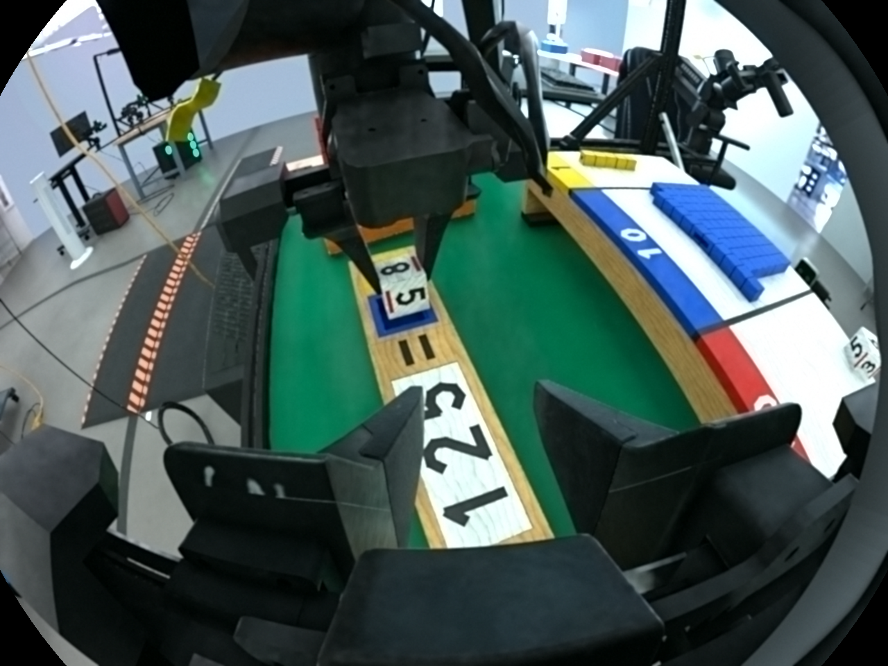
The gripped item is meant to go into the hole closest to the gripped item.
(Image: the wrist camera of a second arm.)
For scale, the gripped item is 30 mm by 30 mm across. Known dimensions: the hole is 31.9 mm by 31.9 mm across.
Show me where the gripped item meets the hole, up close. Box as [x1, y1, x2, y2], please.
[350, 240, 460, 350]
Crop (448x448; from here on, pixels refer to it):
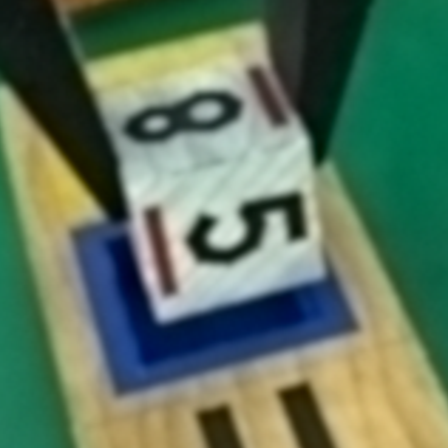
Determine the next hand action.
Tilt the gripped item's top 5 degrees nearer to the camera, pivoting on its lower end. Shift the gripped item 3.5 mm to the left and 4.2 mm nearer to the camera. Then guide it straight in.
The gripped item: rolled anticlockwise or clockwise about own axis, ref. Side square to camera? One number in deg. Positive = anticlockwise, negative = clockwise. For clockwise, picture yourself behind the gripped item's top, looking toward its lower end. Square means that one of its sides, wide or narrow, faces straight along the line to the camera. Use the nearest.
7
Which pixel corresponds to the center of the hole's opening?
[207, 277]
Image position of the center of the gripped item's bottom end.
[222, 248]
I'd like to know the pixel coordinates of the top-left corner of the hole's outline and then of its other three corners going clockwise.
[102, 241], [268, 198], [320, 316], [140, 365]
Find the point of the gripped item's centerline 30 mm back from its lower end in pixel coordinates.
[197, 113]
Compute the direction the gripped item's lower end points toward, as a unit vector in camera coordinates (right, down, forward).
[0.07, 0.70, 0.71]
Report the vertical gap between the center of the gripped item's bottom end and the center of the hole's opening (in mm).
2.6 mm
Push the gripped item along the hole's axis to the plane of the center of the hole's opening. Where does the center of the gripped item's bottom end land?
[224, 258]
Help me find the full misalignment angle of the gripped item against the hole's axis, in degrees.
5 degrees
